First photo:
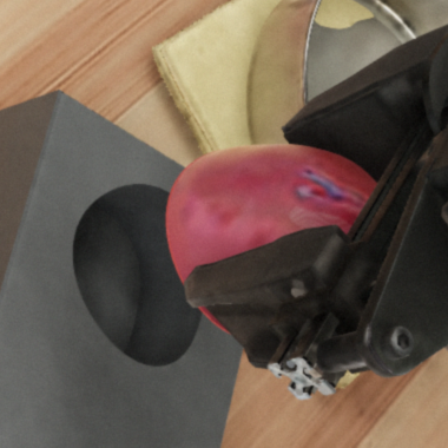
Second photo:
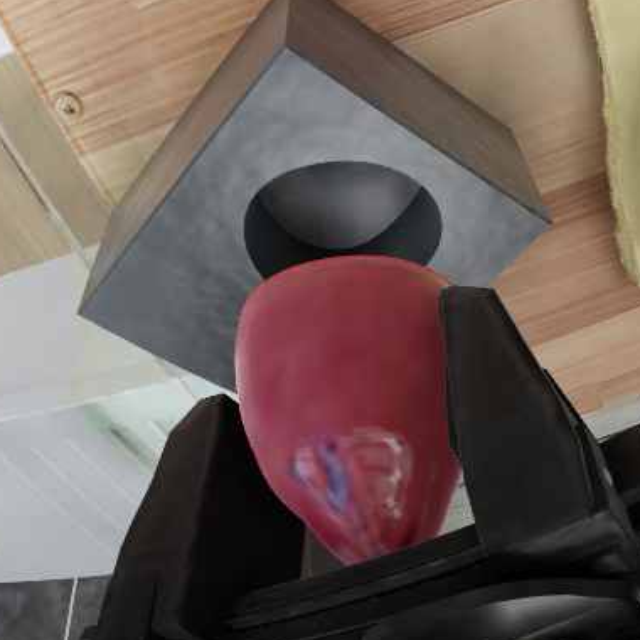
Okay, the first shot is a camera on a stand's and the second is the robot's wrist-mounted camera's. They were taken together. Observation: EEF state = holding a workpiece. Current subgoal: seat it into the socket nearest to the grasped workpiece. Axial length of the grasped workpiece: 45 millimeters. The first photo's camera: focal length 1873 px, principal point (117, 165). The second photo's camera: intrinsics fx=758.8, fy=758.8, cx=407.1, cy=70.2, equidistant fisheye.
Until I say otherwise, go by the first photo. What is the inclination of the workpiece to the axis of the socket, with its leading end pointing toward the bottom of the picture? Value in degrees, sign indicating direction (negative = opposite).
-1
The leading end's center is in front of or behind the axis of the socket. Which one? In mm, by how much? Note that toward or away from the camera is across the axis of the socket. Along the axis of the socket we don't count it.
0.6 mm behind
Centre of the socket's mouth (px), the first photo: (145, 273)
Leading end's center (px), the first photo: (236, 242)
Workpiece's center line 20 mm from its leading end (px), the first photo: (299, 230)
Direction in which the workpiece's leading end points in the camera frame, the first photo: [-0.64, 0.16, 0.75]
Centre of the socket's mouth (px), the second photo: (342, 244)
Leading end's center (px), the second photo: (353, 342)
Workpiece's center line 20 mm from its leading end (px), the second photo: (361, 431)
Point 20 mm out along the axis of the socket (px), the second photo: (346, 308)
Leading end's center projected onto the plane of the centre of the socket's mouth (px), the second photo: (345, 235)
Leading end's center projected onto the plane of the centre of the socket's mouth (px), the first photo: (144, 263)
